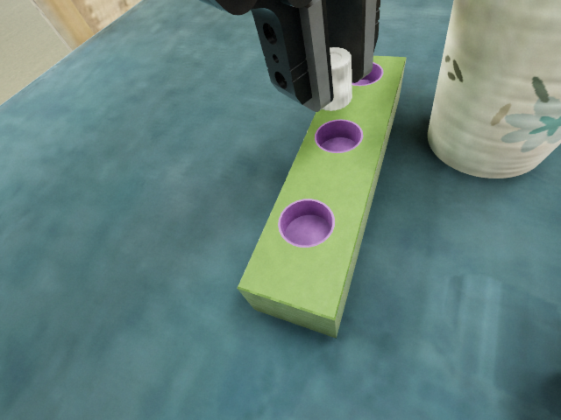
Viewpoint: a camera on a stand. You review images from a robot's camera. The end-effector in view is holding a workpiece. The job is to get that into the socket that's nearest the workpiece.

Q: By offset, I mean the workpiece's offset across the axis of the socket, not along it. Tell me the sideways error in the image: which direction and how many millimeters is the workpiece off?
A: Left, 2.0 mm

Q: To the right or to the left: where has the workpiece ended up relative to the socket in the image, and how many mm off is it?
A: To the left, 2.0 mm
